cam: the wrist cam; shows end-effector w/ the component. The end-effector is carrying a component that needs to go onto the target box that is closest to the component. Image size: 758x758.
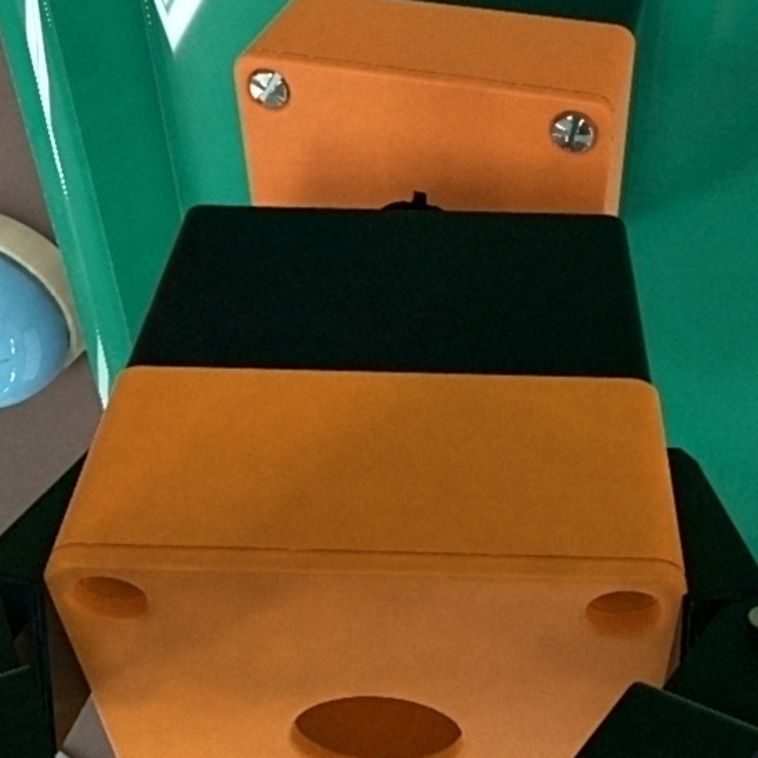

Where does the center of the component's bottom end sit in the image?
(409,371)
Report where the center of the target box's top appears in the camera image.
(419,248)
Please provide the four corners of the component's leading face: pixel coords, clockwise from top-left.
(182,200), (628,211), (589,505), (239,495)
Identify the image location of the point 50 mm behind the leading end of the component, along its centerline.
(386,634)
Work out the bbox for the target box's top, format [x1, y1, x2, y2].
[228, 51, 615, 420]
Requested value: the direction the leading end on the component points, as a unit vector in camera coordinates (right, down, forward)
[0.02, -0.61, 0.79]
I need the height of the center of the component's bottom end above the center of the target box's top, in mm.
27.5 mm
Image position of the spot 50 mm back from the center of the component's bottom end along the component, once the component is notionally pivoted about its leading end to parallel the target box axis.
(306,614)
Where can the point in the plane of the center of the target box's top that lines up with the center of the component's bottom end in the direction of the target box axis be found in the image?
(450,275)
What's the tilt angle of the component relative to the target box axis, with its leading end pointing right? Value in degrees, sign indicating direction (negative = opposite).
-13
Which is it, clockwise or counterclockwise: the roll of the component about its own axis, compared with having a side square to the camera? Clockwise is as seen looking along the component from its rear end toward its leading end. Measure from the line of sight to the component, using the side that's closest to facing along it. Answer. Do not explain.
counterclockwise
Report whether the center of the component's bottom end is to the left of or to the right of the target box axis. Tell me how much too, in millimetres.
right, 7.7 mm
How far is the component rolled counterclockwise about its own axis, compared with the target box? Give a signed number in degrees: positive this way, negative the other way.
-1
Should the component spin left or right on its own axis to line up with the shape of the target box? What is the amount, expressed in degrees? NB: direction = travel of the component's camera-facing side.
left, 1°
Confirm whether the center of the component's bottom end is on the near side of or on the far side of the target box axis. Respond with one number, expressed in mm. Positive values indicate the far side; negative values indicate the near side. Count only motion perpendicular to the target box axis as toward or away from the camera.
3.1
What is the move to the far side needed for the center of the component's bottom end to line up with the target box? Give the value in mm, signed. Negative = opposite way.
-3.1
